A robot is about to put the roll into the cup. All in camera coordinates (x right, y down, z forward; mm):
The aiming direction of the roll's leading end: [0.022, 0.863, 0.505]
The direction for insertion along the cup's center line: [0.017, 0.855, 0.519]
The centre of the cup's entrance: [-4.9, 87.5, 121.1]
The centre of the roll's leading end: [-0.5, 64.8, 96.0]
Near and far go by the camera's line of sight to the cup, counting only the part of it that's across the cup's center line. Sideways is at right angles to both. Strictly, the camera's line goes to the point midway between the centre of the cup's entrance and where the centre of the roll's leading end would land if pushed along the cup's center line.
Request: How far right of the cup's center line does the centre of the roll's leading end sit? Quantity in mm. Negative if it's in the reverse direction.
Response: 4
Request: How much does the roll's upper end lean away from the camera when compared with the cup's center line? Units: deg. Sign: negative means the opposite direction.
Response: 1.0
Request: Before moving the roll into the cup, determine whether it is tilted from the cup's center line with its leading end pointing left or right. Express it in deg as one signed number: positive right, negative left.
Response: 0.2
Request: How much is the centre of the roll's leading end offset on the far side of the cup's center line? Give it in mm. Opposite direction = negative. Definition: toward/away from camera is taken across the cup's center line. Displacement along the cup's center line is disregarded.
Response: -10
